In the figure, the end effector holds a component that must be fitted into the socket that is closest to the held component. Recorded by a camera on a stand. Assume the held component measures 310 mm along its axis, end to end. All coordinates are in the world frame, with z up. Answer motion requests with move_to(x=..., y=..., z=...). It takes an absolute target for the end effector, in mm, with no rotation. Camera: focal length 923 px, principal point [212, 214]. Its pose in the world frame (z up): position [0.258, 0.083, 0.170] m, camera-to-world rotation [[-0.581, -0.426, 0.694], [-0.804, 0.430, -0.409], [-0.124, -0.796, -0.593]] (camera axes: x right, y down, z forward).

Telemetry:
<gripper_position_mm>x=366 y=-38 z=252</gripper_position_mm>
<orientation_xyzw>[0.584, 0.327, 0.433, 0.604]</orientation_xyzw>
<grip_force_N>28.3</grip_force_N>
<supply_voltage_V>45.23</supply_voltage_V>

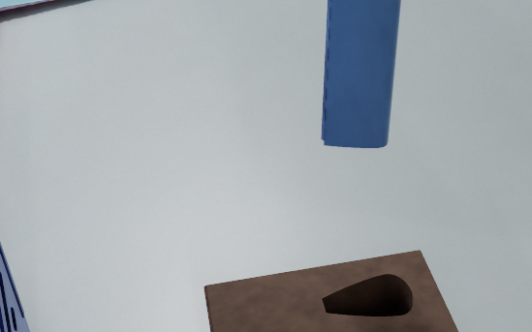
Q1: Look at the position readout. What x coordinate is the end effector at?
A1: 366

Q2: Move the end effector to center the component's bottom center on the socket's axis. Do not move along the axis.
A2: move_to(x=356, y=-30, z=252)

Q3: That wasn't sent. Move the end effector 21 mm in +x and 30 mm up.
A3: move_to(x=387, y=-38, z=282)
